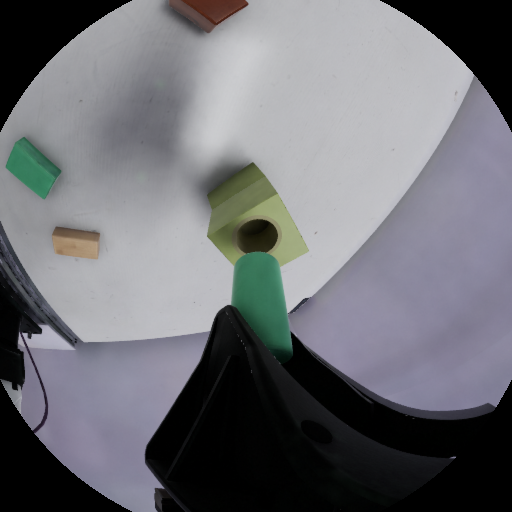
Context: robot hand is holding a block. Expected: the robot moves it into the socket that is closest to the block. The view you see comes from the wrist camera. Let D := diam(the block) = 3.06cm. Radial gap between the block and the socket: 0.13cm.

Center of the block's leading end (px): (256, 268)
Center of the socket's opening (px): (257, 238)
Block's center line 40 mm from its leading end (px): (258, 320)
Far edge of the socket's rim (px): (260, 254)
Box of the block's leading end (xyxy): [234, 250, 279, 283]
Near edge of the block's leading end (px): (252, 250)
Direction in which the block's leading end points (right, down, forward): [-0.02, -0.64, 0.77]
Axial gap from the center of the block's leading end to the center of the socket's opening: 31.4 mm
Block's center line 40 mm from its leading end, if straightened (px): (266, 317)
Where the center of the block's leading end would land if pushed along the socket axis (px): (252, 242)
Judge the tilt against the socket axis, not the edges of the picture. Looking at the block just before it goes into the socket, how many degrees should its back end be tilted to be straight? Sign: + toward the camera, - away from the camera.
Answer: +2°
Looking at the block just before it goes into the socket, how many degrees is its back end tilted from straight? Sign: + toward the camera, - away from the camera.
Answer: -2°
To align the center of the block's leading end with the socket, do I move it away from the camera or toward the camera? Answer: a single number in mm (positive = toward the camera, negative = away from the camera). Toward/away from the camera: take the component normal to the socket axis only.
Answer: 3.3
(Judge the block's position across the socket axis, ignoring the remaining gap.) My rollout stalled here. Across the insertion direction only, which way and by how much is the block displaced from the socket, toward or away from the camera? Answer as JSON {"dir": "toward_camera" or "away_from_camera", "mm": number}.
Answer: {"dir": "away_from_camera", "mm": 3.3}
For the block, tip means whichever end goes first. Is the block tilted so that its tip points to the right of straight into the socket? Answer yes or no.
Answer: yes
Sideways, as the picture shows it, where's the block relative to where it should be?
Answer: Too far left
